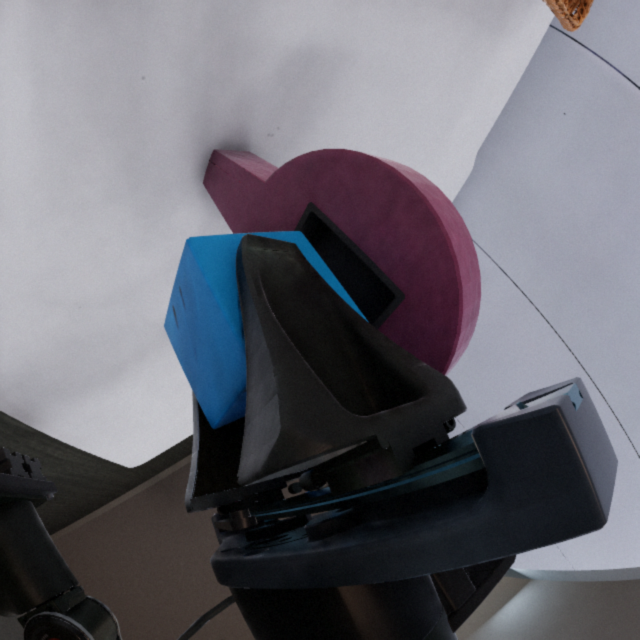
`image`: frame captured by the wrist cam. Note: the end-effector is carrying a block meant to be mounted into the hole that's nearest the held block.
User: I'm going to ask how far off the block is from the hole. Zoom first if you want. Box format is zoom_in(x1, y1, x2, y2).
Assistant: zoom_in(90, 160, 430, 500)
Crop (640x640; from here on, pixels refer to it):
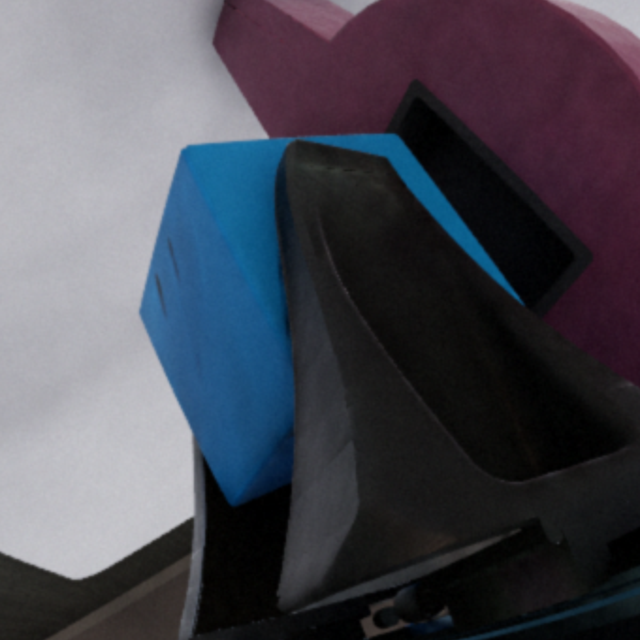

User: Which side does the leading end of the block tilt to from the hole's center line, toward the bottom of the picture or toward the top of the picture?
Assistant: down

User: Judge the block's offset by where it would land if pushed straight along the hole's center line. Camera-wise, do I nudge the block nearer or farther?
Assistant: nearer

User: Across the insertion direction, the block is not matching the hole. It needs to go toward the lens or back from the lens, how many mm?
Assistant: Toward the lens, 2.3 mm.

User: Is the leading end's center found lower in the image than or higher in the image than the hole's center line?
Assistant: lower

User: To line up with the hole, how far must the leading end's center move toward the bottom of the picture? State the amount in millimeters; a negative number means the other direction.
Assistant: -5.3

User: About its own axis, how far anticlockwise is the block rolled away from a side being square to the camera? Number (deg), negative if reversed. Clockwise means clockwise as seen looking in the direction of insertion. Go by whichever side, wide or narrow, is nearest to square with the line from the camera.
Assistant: 27

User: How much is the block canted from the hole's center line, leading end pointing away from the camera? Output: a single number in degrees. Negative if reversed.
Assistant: -1

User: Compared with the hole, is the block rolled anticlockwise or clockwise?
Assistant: clockwise
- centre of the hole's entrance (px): [435, 253]
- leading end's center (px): [403, 288]
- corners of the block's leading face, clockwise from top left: [397, 130], [533, 312], [409, 429], [313, 271]
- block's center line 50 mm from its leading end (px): [201, 343]
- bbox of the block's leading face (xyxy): [313, 130, 533, 429]
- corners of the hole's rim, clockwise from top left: [416, 94], [577, 256], [453, 398], [334, 251]
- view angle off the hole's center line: 43 degrees
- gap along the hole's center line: 11.3 mm
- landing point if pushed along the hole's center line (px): [436, 276]
